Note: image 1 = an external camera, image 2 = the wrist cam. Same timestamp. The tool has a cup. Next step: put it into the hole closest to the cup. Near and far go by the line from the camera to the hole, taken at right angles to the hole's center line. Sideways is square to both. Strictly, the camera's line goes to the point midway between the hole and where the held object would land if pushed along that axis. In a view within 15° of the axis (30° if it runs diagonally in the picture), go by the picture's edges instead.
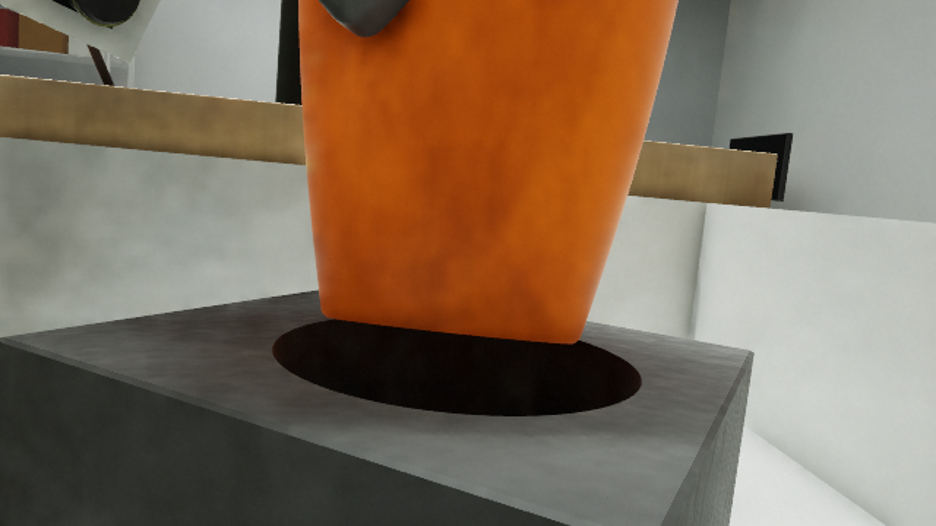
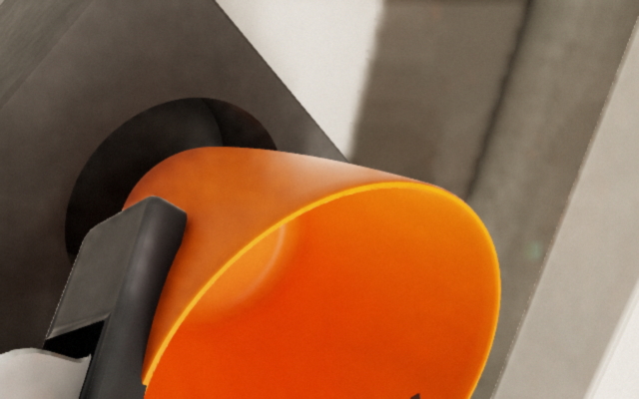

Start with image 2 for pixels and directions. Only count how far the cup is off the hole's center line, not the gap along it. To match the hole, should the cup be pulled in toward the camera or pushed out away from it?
Pulled in

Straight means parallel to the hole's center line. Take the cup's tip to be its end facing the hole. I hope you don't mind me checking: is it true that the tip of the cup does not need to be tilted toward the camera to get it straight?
No

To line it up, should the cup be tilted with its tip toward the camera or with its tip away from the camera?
Tilt it 10° with its tip toward the camera.
